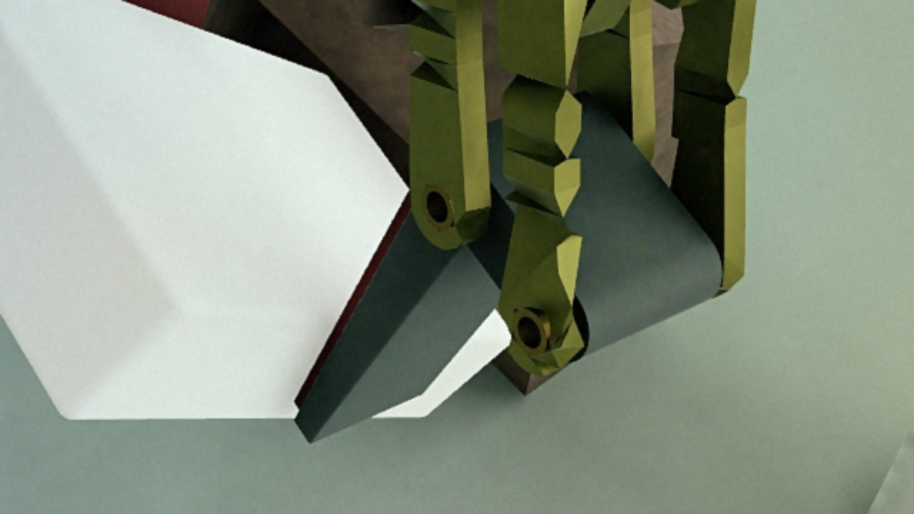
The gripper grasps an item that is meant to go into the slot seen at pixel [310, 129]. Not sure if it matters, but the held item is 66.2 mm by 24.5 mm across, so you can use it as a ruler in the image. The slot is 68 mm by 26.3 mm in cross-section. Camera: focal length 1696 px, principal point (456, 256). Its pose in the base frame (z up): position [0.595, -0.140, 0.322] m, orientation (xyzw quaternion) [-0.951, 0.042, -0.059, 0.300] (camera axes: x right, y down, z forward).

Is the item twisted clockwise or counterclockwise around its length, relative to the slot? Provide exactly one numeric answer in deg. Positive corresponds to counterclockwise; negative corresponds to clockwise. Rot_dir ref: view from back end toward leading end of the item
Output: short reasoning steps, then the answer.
Across its leading end, its midline runs from (329, 283) to (420, 200)
Matched to the slot, that would run from (335, 290) to (413, 192)
So it's rolled about 10° clockwise
Final answer: -10
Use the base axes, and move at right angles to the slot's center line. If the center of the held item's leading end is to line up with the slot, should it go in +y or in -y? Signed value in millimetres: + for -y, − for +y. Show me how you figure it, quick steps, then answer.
Move down in the image ≈ -23.5 mm, along [0.13, -0.79, -0.60]
Move away from the camera ≈ 17.5 mm, along [-0.69, 0.36, -0.63]
y: -23.5 × -0.79 + 17.5 × 0.36 = 24.9 mm
Final answer: -24.9
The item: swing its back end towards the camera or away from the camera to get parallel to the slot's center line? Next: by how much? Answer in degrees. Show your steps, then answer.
Leading end at (374, 242)
50 mm back along its center line: (229, 214)
If it were straight, that would be at (181, 283)
The difference has a component of 49.2 px towards the camera
At about 4.25 px/mm, that's 49.2 / 4.25 = 11.6 mm
Its back end leans asin(11.6 / 50) = 13° that way, so its leading end points away from the camera
Final answer: 13 degrees away
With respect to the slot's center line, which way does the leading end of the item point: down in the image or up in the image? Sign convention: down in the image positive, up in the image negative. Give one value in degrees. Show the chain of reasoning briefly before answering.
Leading end at (374, 242)
50 mm back along its center line: (229, 214)
If it were straight, that would be at (181, 283)
The difference has a component of 61.1 px up in the image
At about 6.09 px/mm, that's 61.1 / 6.09 = 10.0 mm
Its back end leans asin(10.0 / 50) = 12° that way, so its leading end points down in the image
Final answer: 12
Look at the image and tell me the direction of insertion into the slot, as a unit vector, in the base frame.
[0.71, 0.49, -0.50]
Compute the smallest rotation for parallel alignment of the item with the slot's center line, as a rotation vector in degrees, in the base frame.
[10, -15, -1]
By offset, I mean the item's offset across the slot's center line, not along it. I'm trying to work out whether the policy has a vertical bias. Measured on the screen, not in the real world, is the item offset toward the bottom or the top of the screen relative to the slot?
Bottom
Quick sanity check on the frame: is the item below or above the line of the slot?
Below
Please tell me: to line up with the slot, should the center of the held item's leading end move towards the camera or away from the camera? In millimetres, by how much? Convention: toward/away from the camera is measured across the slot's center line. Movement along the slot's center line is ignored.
17.5 mm away
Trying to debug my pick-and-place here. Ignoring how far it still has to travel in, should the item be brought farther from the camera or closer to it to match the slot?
Farther
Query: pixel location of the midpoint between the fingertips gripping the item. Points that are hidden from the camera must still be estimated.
(228, 236)
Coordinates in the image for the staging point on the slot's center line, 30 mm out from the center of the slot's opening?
(200, 143)
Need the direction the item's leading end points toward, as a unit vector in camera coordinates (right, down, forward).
[0.43, 0.08, 0.90]
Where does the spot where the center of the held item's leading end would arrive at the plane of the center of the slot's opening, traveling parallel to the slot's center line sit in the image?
(397, 237)
